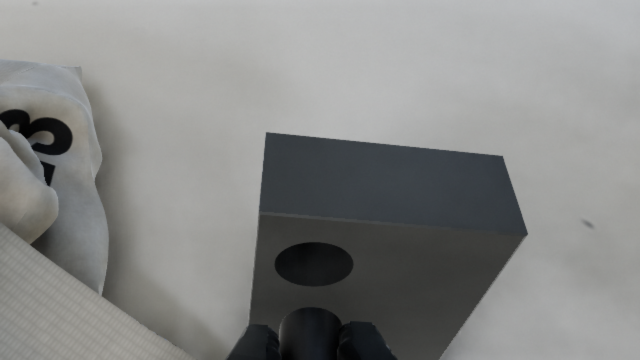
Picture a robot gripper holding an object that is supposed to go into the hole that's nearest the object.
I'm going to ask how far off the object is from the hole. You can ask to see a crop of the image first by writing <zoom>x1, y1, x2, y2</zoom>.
<zoom>180, 140, 400, 360</zoom>
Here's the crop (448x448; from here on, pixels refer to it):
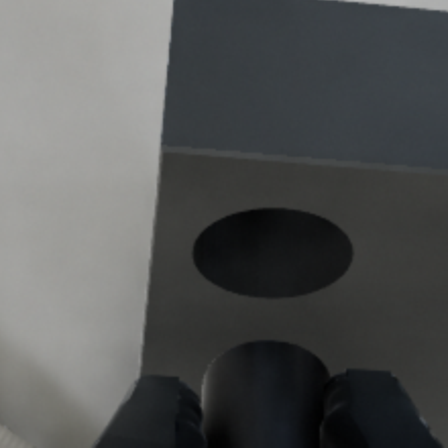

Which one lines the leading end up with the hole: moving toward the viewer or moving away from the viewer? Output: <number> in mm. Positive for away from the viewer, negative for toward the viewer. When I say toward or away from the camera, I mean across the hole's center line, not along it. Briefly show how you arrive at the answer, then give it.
Leading end at (267, 385), hole at (272, 255)
Gap along the axis ≈ 15.5 mm
Pushed straight in, it lands at (267, 267)
Its miss has a component of 12.2 px away from the viewer
Scale that way ≈ 4.61 px/mm
Offset = 12.2 / 4.61 = 2.6 mm
=> -2.6

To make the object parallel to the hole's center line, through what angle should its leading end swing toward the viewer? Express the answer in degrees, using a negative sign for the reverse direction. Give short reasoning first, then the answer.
If it were straight, the object would be seen about 63° from end-on
It's seen about 47° from end-on
Its tail end leans 63 - 47 = 16° toward the viewer, so its leading end points away from the viewer
=> 16
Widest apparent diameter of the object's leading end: 129 px
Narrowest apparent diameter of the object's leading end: 90 px
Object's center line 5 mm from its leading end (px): (267, 420)
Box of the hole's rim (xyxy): [192, 208, 352, 298]
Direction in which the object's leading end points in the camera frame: [0.00, -0.53, 0.85]
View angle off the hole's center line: 56 deg
